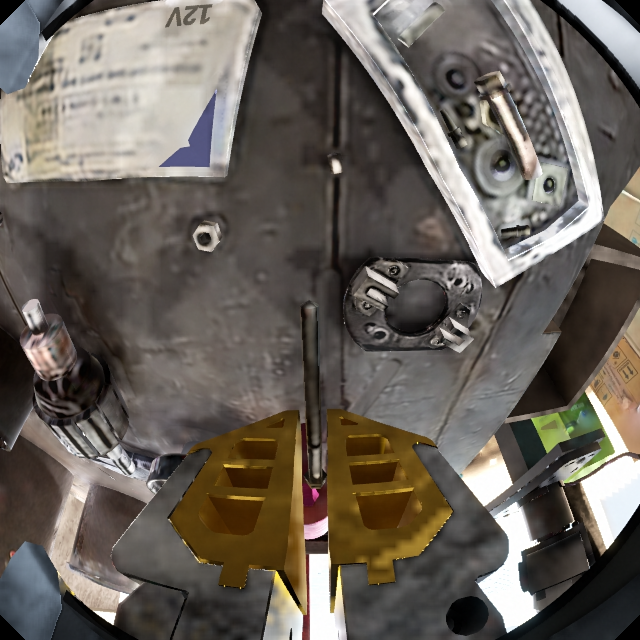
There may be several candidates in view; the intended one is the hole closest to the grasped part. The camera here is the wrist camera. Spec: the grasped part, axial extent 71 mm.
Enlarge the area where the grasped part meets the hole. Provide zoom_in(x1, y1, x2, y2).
zoom_in(260, 410, 370, 520)
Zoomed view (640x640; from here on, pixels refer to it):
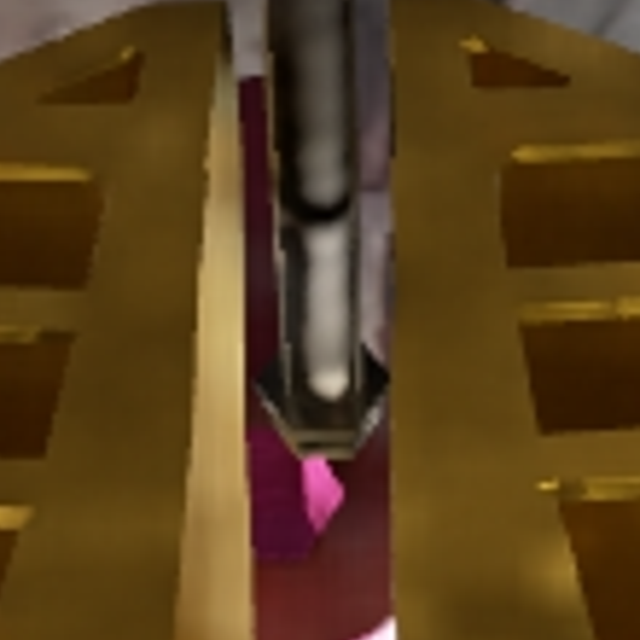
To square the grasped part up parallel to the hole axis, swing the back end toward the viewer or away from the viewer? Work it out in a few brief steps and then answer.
Leading end at [325, 421]
30 mm back along its center line: [310, 92]
If it were straight, that would be at [323, 217]
The difference has a component of 137.5 px away from the viewer
At about 16.19 px/mm, that's 137.5 / 16.19 = 8.5 mm
Its back end leans asin(8.5 / 30) = 16° that way, so its leading end points toward the viewer
=> toward
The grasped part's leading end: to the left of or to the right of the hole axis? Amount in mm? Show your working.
Leading end at [325, 421], hole at [262, 493]
Gap along the axis ≈ 10.2 mm
Pushed straight in, it lands at [326, 471]
Its miss has a component of 64.6 px to the right
Scale that way ≈ 14.41 px/mm
Offset = 64.6 / 14.41 = 4.5 mm
=> 4.5 mm right
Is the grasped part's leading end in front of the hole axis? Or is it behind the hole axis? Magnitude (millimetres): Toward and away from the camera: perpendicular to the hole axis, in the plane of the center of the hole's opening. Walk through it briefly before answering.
Leading end at [325, 421], hole at [262, 493]
Gap along the axis ≈ 10.2 mm
Pushed straight in, it lands at [326, 471]
Its miss has a component of 18.5 px away from the viewer
Scale that way ≈ 12.91 px/mm
Offset = 18.5 / 12.91 = 1.4 mm
=> 1.4 mm behind
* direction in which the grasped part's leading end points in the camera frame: [0.02, 0.93, 0.37]
